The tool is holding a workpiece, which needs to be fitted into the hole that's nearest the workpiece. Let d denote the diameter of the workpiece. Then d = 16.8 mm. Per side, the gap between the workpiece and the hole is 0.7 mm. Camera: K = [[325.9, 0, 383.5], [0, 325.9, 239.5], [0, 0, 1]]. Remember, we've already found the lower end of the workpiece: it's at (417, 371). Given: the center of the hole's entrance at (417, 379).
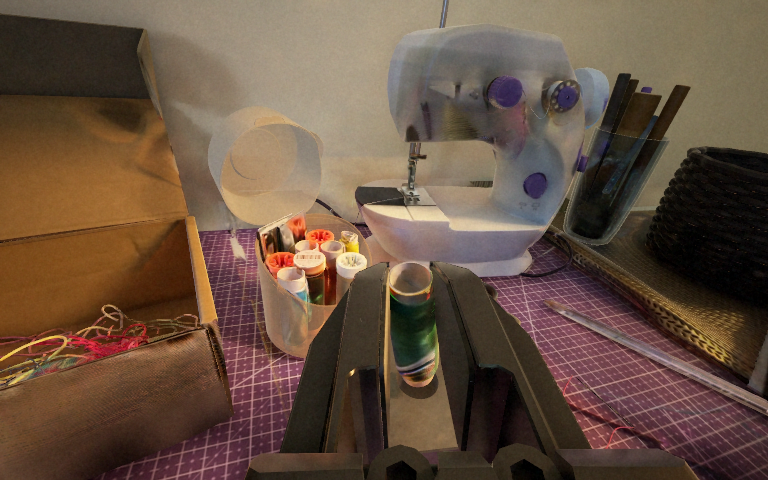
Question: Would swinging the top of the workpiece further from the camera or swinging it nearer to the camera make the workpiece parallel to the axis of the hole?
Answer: further
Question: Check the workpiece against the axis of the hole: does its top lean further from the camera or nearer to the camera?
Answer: nearer
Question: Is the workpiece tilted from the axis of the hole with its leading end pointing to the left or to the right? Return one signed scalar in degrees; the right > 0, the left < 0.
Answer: 8.0
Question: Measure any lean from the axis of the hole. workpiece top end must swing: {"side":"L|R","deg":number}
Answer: {"side":"R","deg":8.0}
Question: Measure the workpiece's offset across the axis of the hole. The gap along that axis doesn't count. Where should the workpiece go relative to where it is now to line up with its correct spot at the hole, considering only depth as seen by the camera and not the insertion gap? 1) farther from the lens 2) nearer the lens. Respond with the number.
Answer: 1
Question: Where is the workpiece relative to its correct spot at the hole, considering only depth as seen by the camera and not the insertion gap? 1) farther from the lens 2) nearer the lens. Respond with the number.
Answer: 2
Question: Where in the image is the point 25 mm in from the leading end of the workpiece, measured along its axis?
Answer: (414, 336)
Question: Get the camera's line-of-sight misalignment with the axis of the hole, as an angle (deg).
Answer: 38.3
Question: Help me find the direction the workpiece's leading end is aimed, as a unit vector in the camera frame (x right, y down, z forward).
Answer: [0.11, 0.75, 0.65]
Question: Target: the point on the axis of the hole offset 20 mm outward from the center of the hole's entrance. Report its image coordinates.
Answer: (424, 347)
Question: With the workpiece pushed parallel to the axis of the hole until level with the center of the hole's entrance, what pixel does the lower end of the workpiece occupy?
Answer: (414, 387)
